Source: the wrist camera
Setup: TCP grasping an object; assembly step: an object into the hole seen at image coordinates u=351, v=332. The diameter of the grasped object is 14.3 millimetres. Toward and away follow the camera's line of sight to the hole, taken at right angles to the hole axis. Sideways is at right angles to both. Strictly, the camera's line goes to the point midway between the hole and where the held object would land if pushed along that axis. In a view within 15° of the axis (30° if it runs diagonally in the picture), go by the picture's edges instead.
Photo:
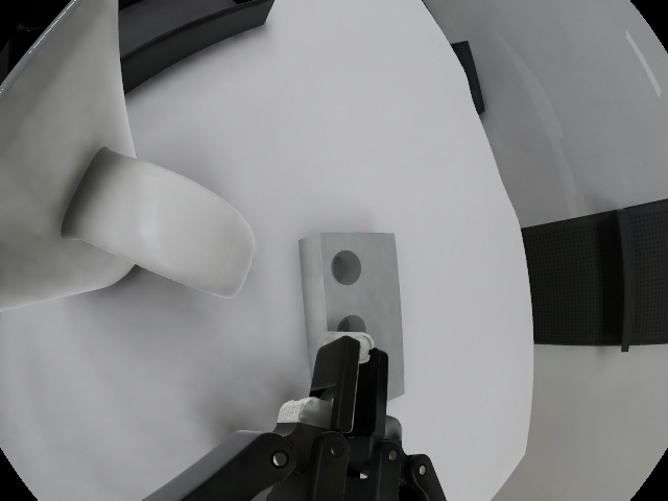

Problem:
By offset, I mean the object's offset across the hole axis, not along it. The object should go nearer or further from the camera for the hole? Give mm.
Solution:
Further, 11.0 mm.
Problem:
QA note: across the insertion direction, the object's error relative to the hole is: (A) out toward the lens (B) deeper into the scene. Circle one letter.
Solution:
A
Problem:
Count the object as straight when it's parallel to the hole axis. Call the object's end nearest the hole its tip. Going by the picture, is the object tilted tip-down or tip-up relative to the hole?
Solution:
tip-down
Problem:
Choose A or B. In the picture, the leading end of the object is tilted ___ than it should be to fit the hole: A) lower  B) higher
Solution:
A
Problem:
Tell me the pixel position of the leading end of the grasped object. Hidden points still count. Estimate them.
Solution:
[330, 345]
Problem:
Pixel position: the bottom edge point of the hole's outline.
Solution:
[346, 348]
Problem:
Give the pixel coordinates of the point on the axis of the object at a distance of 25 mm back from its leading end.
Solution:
[358, 347]
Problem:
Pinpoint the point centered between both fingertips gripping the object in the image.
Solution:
[352, 350]
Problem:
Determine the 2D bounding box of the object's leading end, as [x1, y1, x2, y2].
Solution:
[317, 331, 342, 359]
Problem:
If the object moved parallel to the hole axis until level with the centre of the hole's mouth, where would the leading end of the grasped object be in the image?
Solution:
[328, 344]
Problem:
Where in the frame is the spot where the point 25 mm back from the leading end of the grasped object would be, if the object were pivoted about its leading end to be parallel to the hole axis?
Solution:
[358, 355]
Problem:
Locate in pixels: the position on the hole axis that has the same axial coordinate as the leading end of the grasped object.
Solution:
[353, 332]
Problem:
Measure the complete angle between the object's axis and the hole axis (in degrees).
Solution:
8 deg
